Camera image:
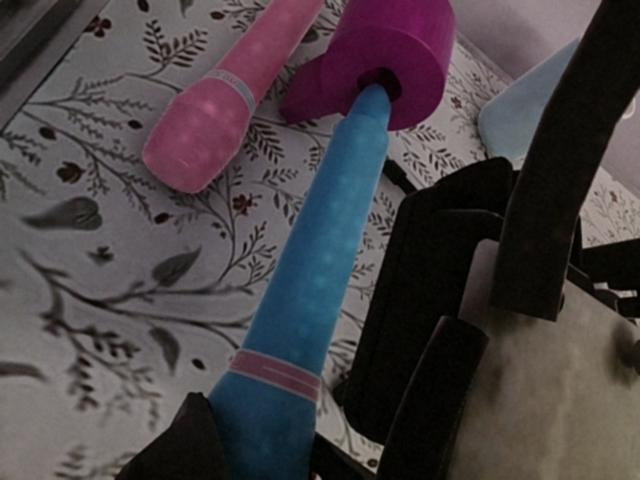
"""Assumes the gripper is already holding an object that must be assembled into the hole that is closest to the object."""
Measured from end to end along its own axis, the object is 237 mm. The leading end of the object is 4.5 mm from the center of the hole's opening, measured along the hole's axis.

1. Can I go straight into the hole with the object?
Not yet. Tilt the object's back end 4.1° to the far side, pivoting on its leading end. Move the object 3 mm to the near side. Then push it straight in.
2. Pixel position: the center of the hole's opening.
(379, 87)
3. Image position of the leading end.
(376, 95)
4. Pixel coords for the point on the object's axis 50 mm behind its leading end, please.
(355, 155)
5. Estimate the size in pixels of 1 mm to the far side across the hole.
1.3
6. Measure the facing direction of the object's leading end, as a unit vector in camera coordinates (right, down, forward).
[0.31, -0.84, 0.45]
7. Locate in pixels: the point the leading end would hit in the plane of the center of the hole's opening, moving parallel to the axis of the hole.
(378, 90)
